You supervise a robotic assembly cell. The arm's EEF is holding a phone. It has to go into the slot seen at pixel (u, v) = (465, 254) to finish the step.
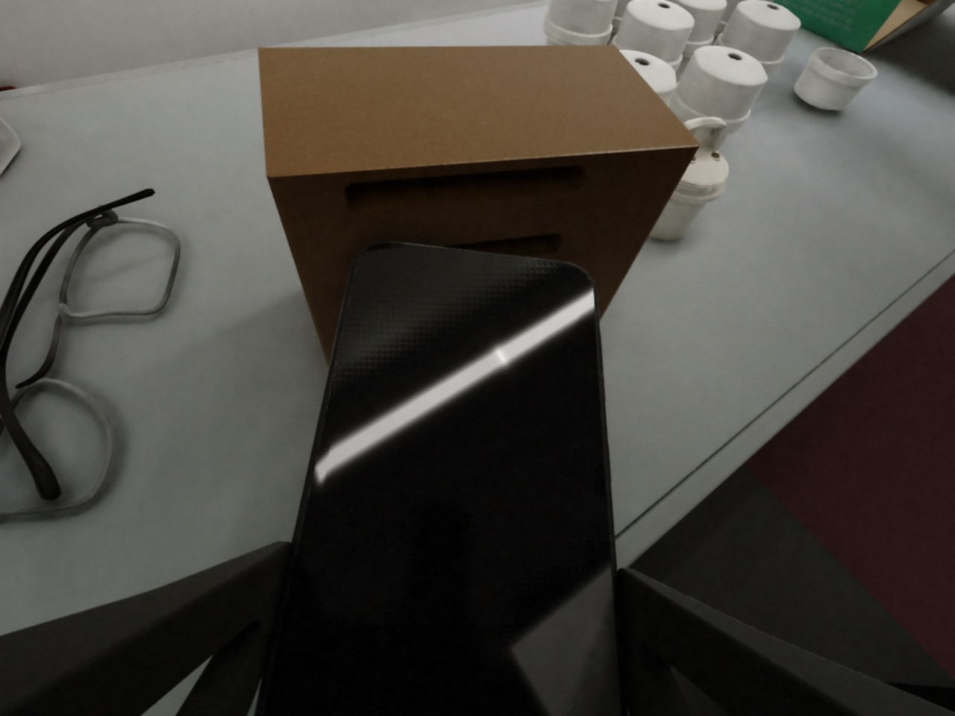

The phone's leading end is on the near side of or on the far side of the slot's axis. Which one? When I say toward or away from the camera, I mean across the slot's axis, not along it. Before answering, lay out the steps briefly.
Leading end at (478, 257), slot at (465, 254)
Gap along the axis ≈ 13.7 mm
Pushed straight in, it lands at (466, 224)
Its miss has a component of 27.3 px to the near side
Scale that way ≈ 2.27 px/mm
Offset = 27.3 / 2.27 = 12.0 mm
So: near side
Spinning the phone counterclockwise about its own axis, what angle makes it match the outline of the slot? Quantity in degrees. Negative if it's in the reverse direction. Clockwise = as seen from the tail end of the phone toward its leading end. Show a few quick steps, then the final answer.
Across its leading end, its midline runs from (376, 245) to (576, 269)
Matched to the slot, that would run from (376, 244) to (576, 270)
So it's rolled about 1° counterclockwise
So: -1
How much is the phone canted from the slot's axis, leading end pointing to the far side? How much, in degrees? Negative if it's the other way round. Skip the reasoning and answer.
-1
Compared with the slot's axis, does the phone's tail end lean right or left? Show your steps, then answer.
Leading end at (478, 257)
50 mm back along its center line: (466, 426)
If it were straight, that would be at (537, 412)
The difference has a component of 72.1 px left
At about 4.24 px/mm, that's 72.1 / 4.24 = 17.0 mm
Its tail end leans asin(17.0 / 50) = 20° that way, so its leading end points right
So: left
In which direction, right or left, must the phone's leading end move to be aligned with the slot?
left
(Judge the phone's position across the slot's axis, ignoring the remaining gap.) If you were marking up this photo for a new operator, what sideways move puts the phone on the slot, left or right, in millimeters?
Left, 3.4 mm
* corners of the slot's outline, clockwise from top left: (354, 256), (566, 232), (559, 252), (358, 277)
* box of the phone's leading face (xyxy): [375, 235, 581, 277]
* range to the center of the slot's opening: 15.0 cm
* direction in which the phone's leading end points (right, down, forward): [0.06, -0.90, 0.43]
